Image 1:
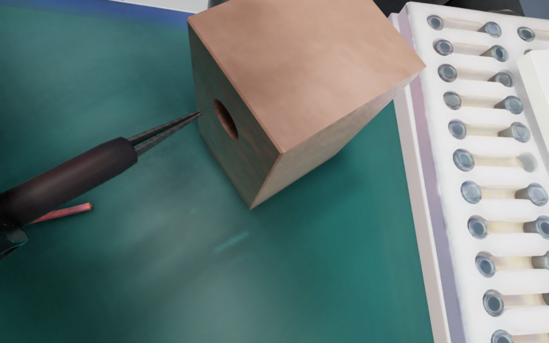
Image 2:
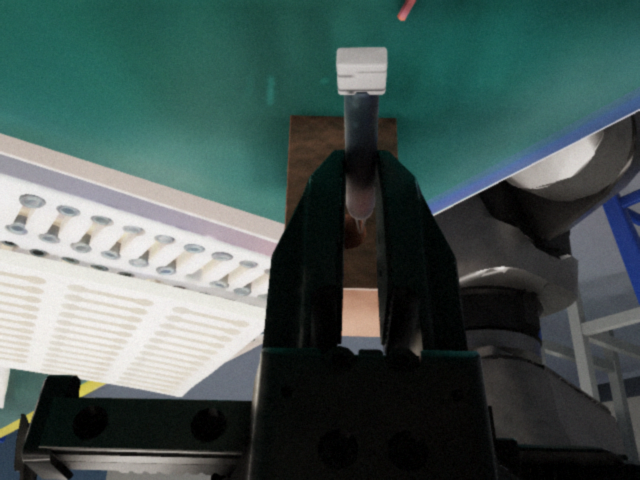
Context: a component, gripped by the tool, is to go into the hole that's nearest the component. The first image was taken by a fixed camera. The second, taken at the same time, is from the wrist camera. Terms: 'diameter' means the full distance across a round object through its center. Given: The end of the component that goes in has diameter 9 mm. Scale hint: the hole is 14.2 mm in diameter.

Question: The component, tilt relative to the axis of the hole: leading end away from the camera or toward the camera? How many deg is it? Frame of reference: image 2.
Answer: away, 8.9°
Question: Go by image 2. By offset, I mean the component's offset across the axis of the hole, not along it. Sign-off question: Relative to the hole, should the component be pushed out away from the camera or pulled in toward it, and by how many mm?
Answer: Out away from the camera, 2.6 mm
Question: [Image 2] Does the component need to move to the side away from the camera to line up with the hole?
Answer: Yes
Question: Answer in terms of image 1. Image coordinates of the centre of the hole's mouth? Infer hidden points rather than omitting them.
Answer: x=225, y=120
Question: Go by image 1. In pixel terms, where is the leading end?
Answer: x=201, y=112
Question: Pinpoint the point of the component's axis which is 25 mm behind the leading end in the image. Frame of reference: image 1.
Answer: x=121, y=153
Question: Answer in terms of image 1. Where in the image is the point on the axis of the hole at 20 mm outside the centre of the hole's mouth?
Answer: x=167, y=151
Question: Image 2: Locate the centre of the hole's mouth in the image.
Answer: x=346, y=231
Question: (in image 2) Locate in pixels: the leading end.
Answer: x=360, y=232
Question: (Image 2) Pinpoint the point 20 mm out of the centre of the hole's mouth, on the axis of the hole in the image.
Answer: x=350, y=203
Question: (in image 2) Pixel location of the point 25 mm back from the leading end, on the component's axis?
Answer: x=360, y=206
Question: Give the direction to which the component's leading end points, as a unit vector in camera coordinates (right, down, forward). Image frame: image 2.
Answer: [0.06, 0.32, 0.95]
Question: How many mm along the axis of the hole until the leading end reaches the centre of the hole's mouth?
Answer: 5.8 mm
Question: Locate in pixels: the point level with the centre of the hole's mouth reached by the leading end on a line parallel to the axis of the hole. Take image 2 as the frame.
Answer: x=359, y=239
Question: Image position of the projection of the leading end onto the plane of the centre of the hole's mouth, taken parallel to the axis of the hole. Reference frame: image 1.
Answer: x=218, y=103
